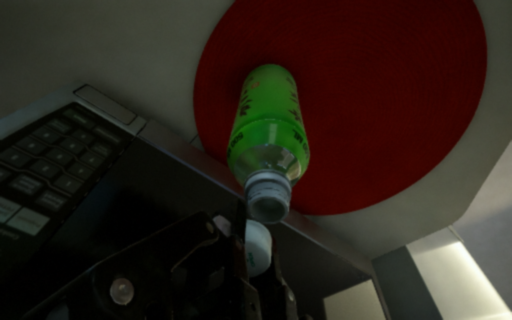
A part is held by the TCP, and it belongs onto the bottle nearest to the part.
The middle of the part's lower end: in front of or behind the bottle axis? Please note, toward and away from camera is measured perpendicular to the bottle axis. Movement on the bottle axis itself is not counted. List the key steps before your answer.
Leading end at (247, 237), bottle at (267, 211)
Gap along the axis ≈ 9.8 mm
Pushed straight on, it lands at (248, 224)
Its miss has a component of 14.7 px away from the viewer
Scale that way ≈ 1.07 px/mm
Offset = 14.7 / 1.07 = 13.7 mm
So: Behind

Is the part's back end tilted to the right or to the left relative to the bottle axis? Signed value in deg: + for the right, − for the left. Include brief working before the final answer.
Leading end at (247, 237)
10 mm back along its center line: (245, 250)
If it were straight, that would be at (245, 252)
The difference has a component of 0.4 px to the left
At about 1.73 px/mm, that's 0.4 / 1.73 = 0.2 mm
Its back end leans asin(0.2 / 10) = 1° that way, so its leading end points to the right
So: -1

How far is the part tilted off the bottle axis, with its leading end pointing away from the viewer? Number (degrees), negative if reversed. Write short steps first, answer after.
If it were straight, the part would be seen about 54° from end-on
It's seen about 44° from end-on
Its back end leans 54 - 44 = 10° toward the viewer, so its leading end points away from the viewer
So: 10

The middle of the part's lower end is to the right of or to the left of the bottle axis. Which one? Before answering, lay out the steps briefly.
Leading end at (247, 237), bottle at (267, 211)
Gap along the axis ≈ 9.8 mm
Pushed straight on, it lands at (248, 224)
Its miss has a component of 18.7 px to the left
Scale that way ≈ 1.6 px/mm
Offset = 18.7 / 1.6 = 11.7 mm
So: Left
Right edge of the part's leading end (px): (271, 239)
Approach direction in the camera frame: [0.05, -0.59, 0.80]
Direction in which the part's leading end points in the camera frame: [0.07, -0.44, 0.89]
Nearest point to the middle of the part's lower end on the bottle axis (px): (267, 224)
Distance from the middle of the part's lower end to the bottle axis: 18.1 mm
